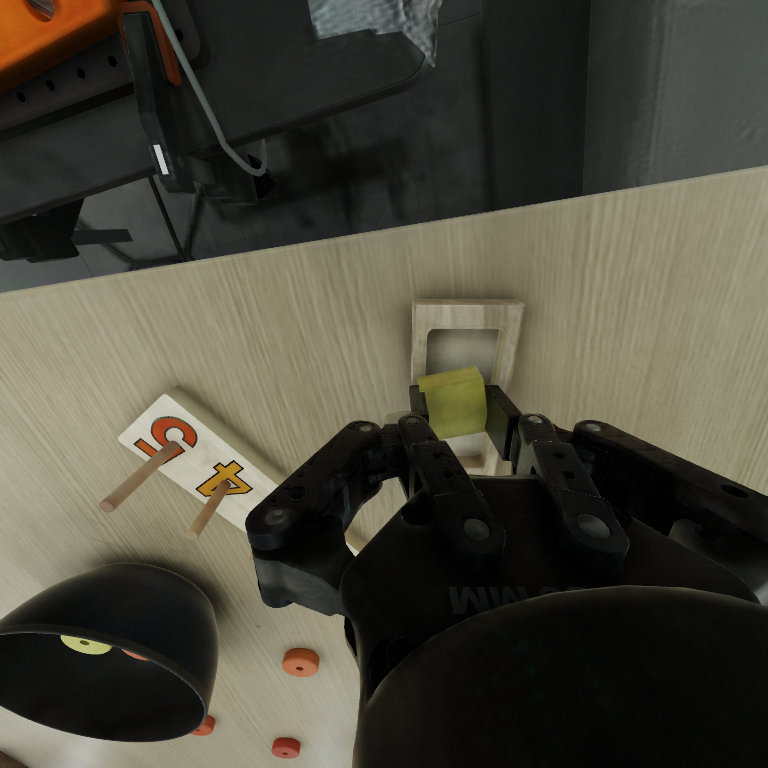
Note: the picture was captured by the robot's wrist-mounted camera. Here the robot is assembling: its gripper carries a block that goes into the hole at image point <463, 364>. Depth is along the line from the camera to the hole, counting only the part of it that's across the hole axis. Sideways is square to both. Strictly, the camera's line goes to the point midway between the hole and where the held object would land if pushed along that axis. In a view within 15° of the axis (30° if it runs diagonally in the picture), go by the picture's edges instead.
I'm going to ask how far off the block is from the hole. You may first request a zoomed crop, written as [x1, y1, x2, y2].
[350, 290, 550, 490]
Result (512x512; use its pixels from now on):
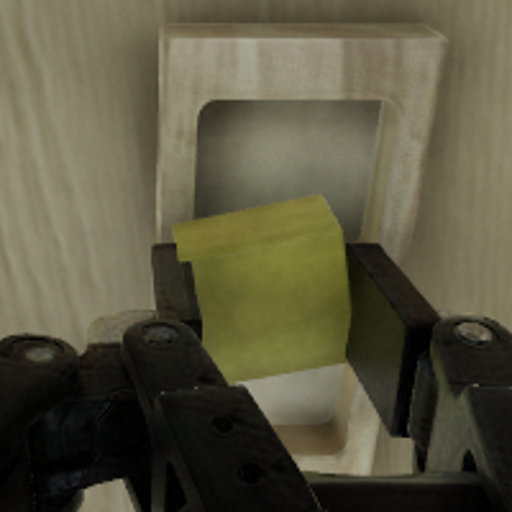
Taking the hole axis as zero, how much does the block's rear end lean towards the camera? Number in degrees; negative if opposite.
0
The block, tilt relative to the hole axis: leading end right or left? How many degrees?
0°
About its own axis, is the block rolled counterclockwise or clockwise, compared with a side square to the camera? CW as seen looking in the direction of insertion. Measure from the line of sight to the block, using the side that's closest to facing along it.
clockwise
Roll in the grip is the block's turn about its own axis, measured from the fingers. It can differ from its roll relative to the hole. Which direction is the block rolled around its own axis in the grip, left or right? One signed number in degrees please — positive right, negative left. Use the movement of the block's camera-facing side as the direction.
-13
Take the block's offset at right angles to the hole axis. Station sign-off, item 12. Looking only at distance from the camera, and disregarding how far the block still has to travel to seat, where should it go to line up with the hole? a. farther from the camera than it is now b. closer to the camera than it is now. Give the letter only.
b
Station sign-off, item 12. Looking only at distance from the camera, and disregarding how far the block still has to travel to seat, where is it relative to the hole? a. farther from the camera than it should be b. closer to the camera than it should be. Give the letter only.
a
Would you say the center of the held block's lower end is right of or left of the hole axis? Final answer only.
left
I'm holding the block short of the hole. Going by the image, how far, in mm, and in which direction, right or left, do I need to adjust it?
13 mm, right
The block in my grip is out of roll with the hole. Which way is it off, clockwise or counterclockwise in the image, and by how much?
Counterclockwise, by 14°.
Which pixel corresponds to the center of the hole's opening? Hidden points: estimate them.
(289, 190)
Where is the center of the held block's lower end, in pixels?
(256, 271)
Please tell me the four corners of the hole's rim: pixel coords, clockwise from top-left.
(198, 99), (402, 100), (373, 274), (188, 272)
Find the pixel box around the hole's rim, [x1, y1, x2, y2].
[188, 99, 402, 274]
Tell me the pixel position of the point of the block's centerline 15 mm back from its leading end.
(268, 307)
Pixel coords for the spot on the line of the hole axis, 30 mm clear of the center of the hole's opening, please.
(323, 256)
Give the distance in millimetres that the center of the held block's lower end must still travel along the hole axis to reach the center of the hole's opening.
3 mm
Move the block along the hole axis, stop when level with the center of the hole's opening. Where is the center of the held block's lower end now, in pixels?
(254, 264)
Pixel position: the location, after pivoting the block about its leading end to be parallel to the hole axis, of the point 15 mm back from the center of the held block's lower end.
(268, 307)
